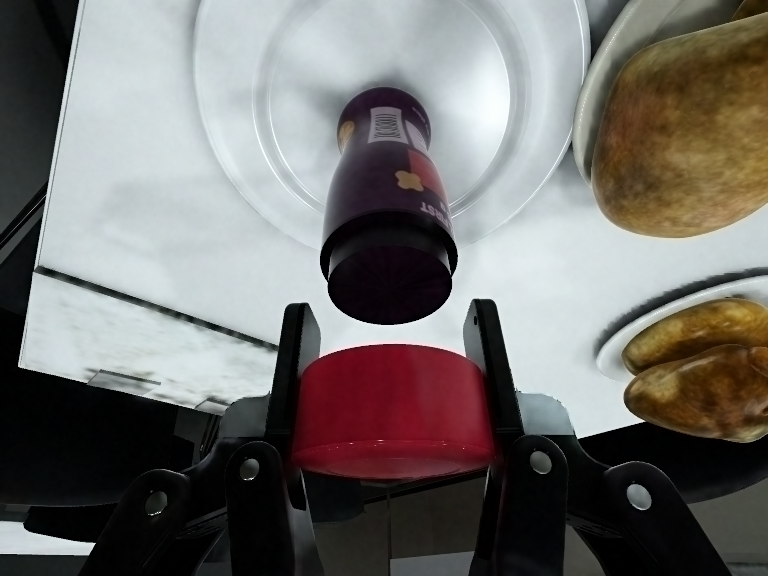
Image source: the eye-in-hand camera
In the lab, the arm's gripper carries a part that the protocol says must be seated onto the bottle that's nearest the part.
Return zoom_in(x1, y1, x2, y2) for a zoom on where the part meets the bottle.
zoom_in(250, 130, 660, 540)
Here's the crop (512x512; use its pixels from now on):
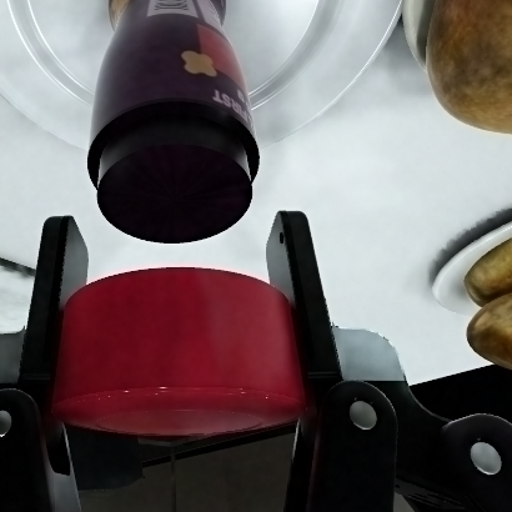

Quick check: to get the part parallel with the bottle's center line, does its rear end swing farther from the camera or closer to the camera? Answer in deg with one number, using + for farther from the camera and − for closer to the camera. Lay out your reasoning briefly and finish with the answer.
Leading end at (176, 314)
20 mm back along its center line: (178, 411)
If it were straight, that would be at (180, 409)
The difference has a component of 2.5 px farther from the camera
At about 1.38 px/mm, that's 2.5 / 1.38 = 1.8 mm
Its rear end leans asin(1.8 / 20) = 5° that way, so its leading end points closer to the camera
=> -5

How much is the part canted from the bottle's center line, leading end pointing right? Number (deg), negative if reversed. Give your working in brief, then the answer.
Leading end at (176, 314)
20 mm back along its center line: (178, 411)
If it were straight, that would be at (180, 409)
The difference has a component of 1.9 px left
At about 5.03 px/mm, that's 1.9 / 5.03 = 0.4 mm
Its rear end leans asin(0.4 / 20) = 1° that way, so its leading end points right
=> 1

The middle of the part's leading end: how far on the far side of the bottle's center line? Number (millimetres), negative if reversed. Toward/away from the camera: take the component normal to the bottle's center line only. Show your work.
Leading end at (176, 314), bottle at (174, 200)
Gap along the axis ≈ 33.0 mm
Pushed straight on, it lands at (172, 201)
Its miss has a component of 0.6 px farther from the camera
Scale that way ≈ 2.32 px/mm
Offset = 0.6 / 2.32 = 0.3 mm
=> 0.3
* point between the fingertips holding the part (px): (175, 222)
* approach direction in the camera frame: [-0.02, -0.77, 0.64]
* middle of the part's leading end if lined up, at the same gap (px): (179, 313)
